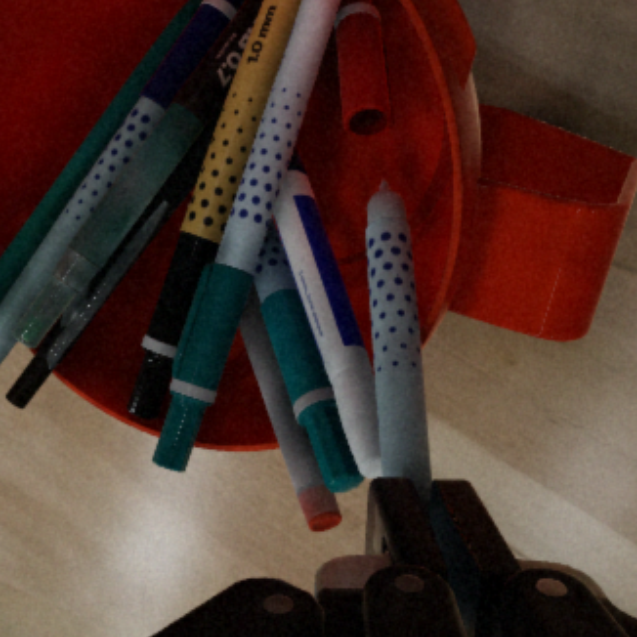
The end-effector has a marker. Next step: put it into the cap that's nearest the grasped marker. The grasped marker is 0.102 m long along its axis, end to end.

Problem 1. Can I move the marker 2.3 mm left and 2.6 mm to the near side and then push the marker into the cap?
Not yet. Swing the marker's rear end 3.5° to the far side, pivoting on its leading end. Then make that move, and push it straight in.
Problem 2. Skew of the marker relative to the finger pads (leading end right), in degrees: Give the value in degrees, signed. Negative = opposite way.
-0.3
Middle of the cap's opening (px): (368, 122)
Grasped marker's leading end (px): (384, 179)
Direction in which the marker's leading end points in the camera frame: [0.02, -0.88, 0.48]
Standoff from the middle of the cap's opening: 15.5 mm
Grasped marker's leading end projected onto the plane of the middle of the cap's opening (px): (378, 128)
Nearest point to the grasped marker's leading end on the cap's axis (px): (373, 174)
